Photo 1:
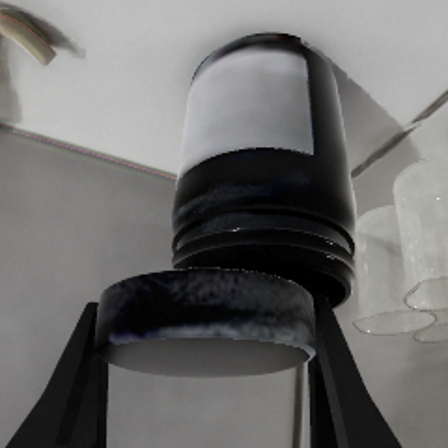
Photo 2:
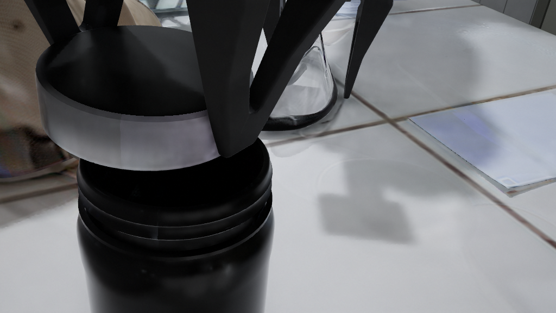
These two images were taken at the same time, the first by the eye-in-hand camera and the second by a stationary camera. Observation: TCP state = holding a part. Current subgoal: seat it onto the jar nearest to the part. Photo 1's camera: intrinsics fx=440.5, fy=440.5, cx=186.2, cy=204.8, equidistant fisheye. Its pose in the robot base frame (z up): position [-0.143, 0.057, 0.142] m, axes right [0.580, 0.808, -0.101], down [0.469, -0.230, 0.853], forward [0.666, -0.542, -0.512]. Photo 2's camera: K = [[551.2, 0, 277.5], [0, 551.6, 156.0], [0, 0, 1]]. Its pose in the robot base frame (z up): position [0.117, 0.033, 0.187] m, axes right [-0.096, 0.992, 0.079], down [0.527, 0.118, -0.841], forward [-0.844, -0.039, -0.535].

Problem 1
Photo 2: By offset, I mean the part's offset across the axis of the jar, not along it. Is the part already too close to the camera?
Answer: No

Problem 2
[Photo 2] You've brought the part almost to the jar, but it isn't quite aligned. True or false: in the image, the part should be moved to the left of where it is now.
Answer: False

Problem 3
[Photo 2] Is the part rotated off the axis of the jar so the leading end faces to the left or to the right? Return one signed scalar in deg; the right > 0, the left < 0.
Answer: -3

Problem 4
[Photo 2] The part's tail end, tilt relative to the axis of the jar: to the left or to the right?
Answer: Right

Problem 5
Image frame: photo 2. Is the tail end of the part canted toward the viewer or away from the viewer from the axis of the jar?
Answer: Toward
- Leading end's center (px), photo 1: (205, 309)
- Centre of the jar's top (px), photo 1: (261, 297)
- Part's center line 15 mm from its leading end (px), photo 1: (205, 356)
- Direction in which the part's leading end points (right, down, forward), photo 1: [0.03, -0.85, 0.52]
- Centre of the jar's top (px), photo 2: (177, 154)
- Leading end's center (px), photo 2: (149, 111)
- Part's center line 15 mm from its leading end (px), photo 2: (149, 69)
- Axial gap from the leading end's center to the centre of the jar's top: 6.6 mm
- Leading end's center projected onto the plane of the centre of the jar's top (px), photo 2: (150, 129)
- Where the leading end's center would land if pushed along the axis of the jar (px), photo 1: (207, 289)
